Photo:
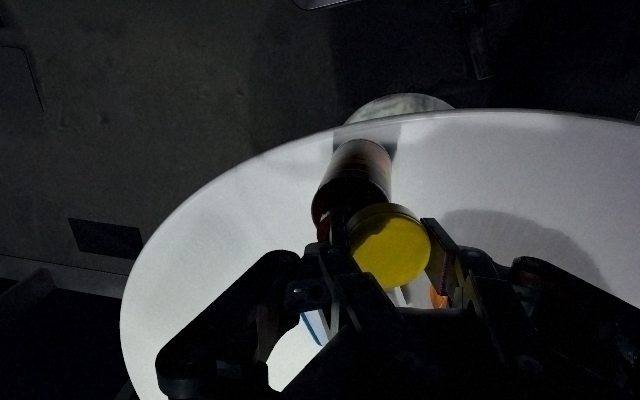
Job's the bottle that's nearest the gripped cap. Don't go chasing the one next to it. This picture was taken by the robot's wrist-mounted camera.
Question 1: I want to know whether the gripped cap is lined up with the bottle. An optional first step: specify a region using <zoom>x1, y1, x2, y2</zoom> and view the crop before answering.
<zoom>260, 130, 510, 380</zoom>
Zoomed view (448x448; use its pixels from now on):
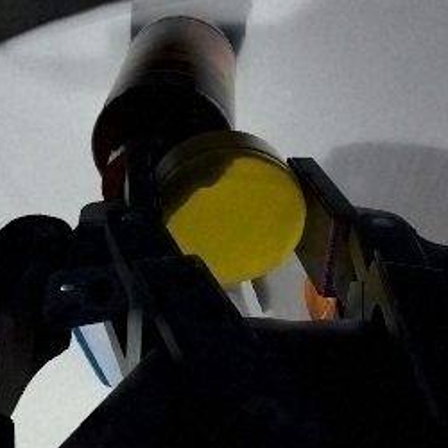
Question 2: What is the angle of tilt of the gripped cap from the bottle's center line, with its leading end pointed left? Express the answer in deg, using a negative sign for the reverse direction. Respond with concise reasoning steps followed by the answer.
Leading end at (219, 194)
10 mm back along its center line: (226, 214)
If it were straight, that would be at (218, 216)
The difference has a component of 7.1 px right
At about 3.88 px/mm, that's 7.1 / 3.88 = 1.8 mm
Its rear end leans asin(1.8 / 10) = 10° that way, so its leading end points left
=> 10
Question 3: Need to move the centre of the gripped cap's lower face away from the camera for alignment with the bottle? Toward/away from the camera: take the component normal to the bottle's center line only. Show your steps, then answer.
Leading end at (219, 194), bottle at (153, 192)
Gap along the axis ≈ 10.3 mm
Pushed straight on, it lands at (220, 174)
Its miss has a component of 27.0 px towards the camera
Scale that way ≈ 2.78 px/mm
Offset = 27.0 / 2.78 = 9.7 mm
=> yes
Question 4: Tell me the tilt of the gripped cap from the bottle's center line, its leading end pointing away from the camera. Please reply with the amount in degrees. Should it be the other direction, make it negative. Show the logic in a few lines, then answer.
Leading end at (219, 194)
10 mm back along its center line: (226, 214)
If it were straight, that would be at (218, 216)
The difference has a component of 2.2 px towards the camera
At about 3.1 px/mm, that's 2.2 / 3.1 = 0.7 mm
Its rear end leans asin(0.7 / 10) = 4° that way, so its leading end points away from the camera
=> 4
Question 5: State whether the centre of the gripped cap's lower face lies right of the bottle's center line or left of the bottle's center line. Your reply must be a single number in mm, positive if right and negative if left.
19.1
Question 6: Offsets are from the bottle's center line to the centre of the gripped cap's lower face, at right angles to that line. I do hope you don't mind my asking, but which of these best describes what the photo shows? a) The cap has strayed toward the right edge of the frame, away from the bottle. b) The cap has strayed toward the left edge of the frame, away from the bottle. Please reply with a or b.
a
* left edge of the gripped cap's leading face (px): (148, 190)
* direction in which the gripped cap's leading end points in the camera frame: [0.00, -0.41, 0.91]
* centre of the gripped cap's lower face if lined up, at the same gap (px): (148, 212)
